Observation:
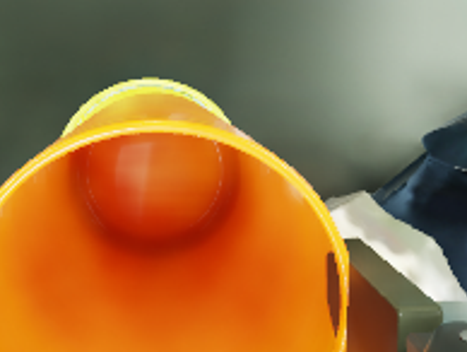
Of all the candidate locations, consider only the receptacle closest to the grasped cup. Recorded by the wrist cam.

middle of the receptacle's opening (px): (149, 175)
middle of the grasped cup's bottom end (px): (153, 172)
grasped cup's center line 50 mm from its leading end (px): (155, 239)
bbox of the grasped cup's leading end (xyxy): [76, 96, 231, 245]
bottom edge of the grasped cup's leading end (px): (153, 245)
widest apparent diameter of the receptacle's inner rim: 183 px
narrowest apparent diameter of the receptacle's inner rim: 180 px
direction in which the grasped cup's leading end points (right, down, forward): [-0.02, -0.16, 0.99]
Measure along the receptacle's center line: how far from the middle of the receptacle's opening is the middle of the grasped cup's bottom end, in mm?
Unclear from nearly end-on: about 18 to 43 mm. A look from the side would help.
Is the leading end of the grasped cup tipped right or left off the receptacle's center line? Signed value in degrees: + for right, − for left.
1
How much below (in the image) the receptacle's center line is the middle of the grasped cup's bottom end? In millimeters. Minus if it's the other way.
-7.3
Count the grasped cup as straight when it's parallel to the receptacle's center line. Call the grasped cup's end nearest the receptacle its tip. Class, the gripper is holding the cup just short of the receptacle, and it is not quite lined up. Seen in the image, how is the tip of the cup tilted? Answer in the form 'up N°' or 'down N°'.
up 10°
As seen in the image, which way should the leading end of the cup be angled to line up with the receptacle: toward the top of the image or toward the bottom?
bottom
